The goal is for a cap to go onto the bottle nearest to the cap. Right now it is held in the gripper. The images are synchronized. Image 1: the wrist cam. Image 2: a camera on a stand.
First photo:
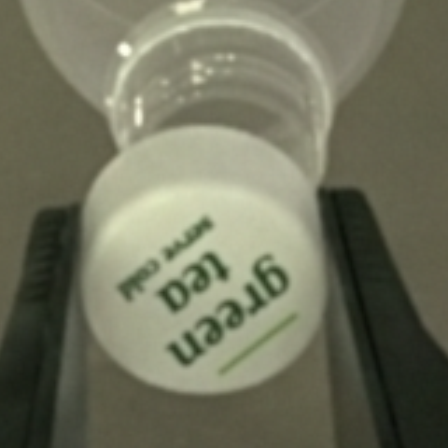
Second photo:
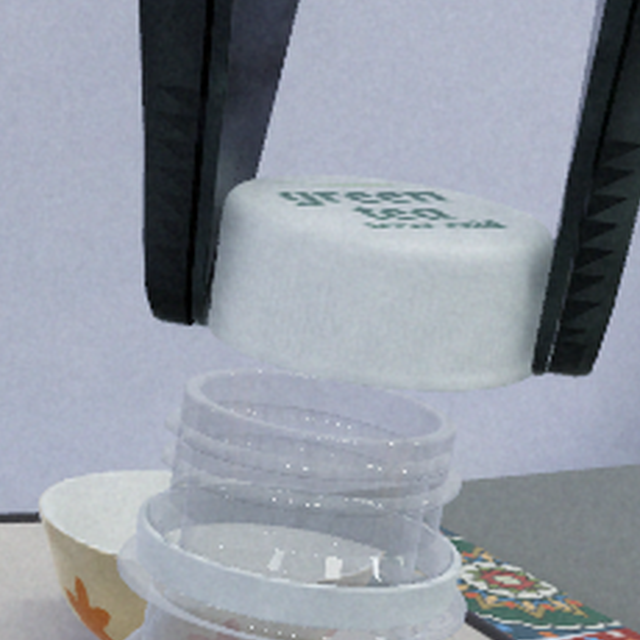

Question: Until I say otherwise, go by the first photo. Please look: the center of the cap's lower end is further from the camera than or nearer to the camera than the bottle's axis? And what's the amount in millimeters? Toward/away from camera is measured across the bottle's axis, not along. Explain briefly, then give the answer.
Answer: The first photo: leading end at (201, 231), bottle at (223, 171)
The second photo: leading end at (371, 341), bottle at (321, 402)
Let g be the gap along the axis, d the offset away from the first photo's camera, and s the offset to the right in the first photo
s ≈ -3.2 mm
In the first photo it looks 7.1 mm out along the axis: 0.59 g + 0.81 d + 0.01 s = 7.1
In the second photo it looks 6.2 mm out along the axis: 0.97 g + 0.22 d + 0.02 s = 6.2
Solving: g = 5.3 mm, d = 4.9 mm
So: further, 4.9 mm
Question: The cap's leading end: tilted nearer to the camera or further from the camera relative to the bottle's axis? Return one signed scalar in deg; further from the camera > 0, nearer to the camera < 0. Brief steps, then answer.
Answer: Leading end at (201, 231)
10 mm back along its center line: (204, 281)
If it were straight, that would be at (203, 285)
The difference has a component of 4.5 px nearer to the camera
At about 6.78 px/mm, that's 4.5 / 6.78 = 0.7 mm
Its tail end leans asin(0.7 / 10) = 4° that way, so its leading end points further from the camera
So: 4
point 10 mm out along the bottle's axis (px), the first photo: (226, 221)
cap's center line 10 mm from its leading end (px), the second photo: (387, 234)
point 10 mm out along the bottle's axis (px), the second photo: (338, 294)
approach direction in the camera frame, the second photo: [-0.14, 0.95, 0.28]
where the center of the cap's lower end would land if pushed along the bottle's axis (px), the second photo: (362, 397)
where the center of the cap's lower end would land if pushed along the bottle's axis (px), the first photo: (200, 204)
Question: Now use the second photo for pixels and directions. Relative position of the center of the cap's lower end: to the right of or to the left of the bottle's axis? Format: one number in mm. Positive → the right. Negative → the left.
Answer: 3.6
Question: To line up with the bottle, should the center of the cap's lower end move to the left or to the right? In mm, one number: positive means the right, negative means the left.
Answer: -3.6
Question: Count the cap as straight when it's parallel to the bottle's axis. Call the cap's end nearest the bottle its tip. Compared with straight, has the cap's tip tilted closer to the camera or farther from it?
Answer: Farther from the camera.
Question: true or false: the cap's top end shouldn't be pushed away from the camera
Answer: false
